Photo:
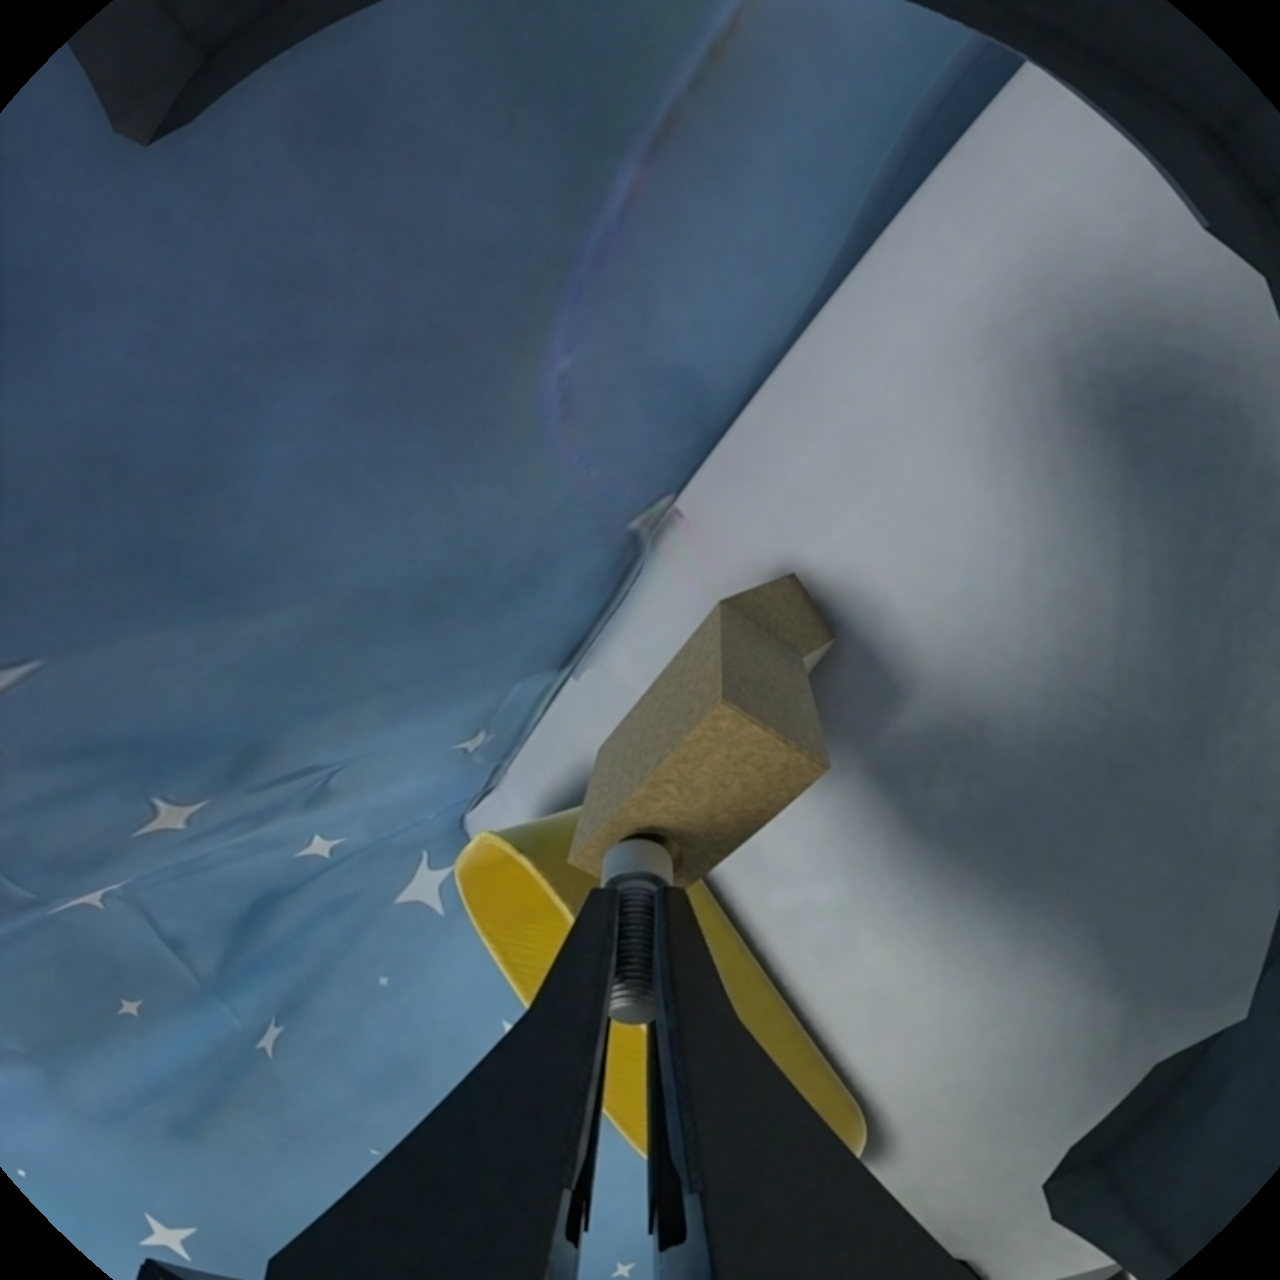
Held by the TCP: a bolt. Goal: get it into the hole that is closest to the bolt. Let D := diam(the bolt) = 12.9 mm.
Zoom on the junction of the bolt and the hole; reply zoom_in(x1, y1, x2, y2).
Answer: zoom_in(480, 720, 810, 1050)
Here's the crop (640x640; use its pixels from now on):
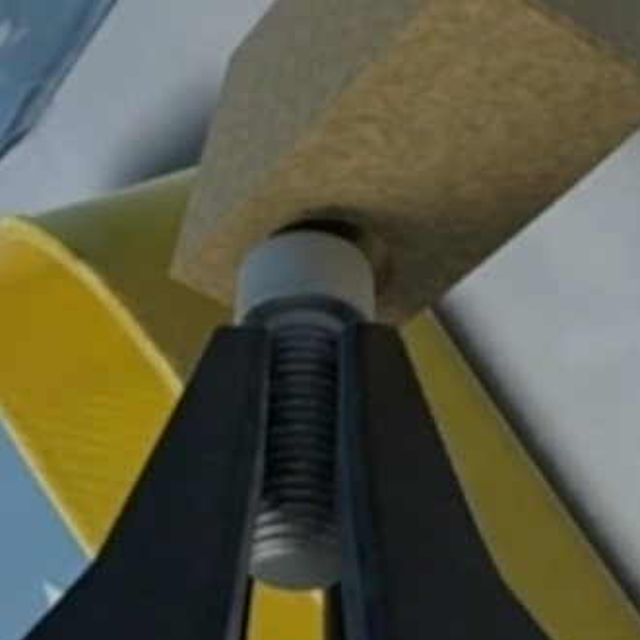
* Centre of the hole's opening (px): x=327, y=264
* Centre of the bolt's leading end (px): x=306, y=272
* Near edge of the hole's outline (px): x=334, y=218
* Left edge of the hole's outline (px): x=259, y=254
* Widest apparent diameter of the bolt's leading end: 133 px
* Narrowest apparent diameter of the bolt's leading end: 84 px
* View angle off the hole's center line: 49°
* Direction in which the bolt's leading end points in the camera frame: [0.02, -0.46, 0.89]
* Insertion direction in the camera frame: [0.11, -0.45, 0.88]
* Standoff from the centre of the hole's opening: 3.8 mm
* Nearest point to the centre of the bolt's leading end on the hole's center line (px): x=323, y=292
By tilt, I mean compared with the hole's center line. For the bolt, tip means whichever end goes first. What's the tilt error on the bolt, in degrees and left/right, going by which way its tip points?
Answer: 5° left
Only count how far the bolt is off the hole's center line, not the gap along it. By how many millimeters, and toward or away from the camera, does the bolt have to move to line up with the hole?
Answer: 2.8 mm away from the camera.
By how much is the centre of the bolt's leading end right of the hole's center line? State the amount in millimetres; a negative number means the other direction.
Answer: -2.0
